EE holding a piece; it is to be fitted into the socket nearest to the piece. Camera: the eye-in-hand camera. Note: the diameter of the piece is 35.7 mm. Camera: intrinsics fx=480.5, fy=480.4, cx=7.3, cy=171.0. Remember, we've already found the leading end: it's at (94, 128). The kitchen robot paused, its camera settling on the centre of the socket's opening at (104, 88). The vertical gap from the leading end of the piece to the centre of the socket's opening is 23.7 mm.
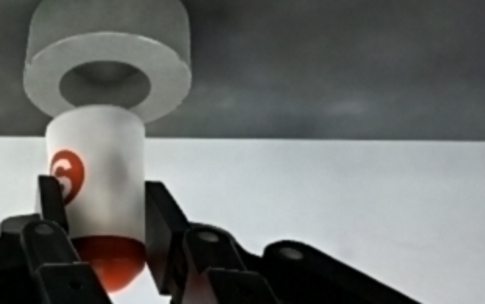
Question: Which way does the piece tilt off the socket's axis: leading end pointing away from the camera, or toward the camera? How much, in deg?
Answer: 0°
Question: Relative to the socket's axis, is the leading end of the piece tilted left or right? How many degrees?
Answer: Left, 5°
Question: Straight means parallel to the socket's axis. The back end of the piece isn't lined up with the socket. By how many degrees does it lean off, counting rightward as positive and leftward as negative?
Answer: +5°
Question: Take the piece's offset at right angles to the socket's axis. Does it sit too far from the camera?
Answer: No.
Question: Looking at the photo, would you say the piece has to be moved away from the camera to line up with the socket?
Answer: Yes
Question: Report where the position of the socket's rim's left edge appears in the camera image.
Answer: (58, 87)
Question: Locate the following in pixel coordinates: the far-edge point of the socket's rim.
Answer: (102, 112)
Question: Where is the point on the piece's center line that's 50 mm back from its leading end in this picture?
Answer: (100, 261)
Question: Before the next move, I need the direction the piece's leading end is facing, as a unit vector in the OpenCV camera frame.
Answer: [0.03, -0.90, 0.43]
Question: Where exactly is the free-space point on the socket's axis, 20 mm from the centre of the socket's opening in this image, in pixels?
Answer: (101, 131)
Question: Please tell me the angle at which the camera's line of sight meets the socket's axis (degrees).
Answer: 55°
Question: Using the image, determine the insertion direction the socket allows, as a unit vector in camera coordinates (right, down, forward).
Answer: [0.12, -0.90, 0.41]
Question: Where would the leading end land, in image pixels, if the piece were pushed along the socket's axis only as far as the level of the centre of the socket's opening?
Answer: (97, 76)
